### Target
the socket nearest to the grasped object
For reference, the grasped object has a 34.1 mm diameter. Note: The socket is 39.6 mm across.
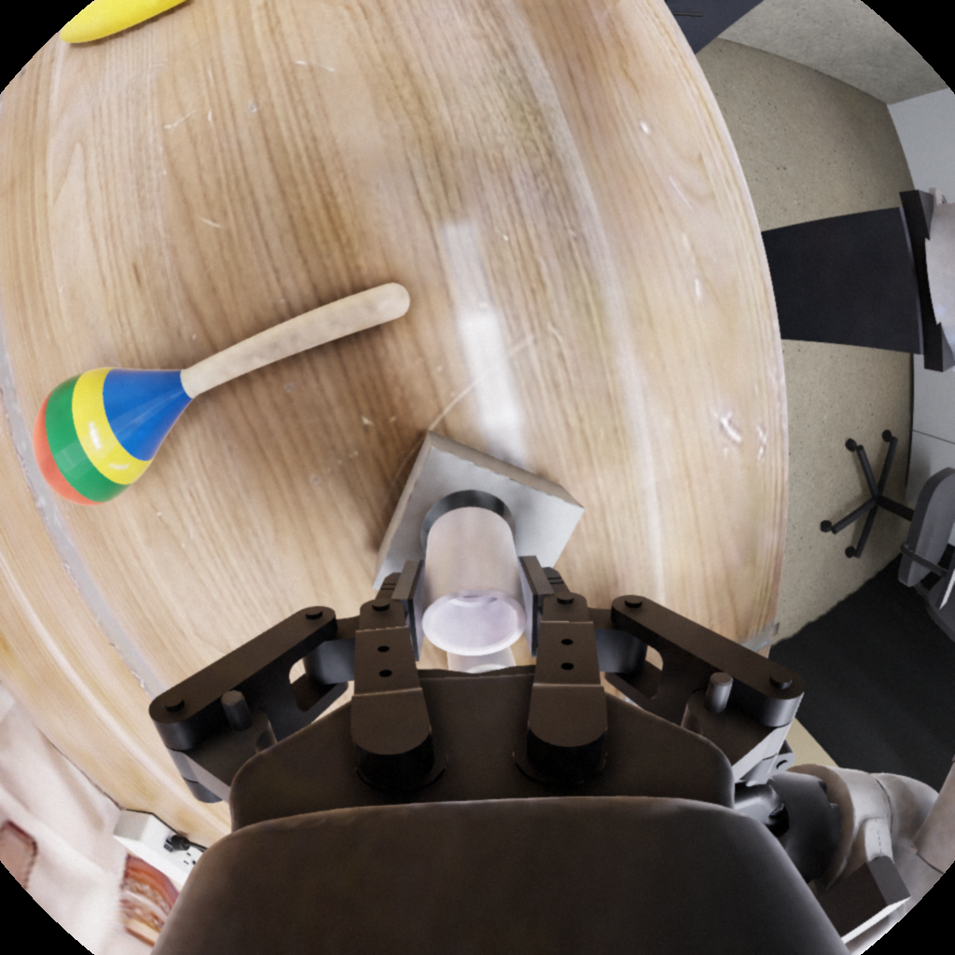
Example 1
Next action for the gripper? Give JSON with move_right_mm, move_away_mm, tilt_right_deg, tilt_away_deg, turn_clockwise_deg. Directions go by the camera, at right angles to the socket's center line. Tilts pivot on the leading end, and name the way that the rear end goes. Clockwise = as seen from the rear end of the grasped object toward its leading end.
{"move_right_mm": 0.2, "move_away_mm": 0.0, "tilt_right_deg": 8, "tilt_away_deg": -11, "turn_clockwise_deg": 0}
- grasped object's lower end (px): [470, 541]
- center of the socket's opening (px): [468, 535]
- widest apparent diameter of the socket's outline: 96 px
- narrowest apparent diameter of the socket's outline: 86 px
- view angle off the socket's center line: 26 deg
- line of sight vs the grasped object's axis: 39 deg
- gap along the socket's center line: 5.5 mm
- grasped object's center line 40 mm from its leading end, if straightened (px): [485, 596]
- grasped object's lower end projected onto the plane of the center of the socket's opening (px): [468, 535]
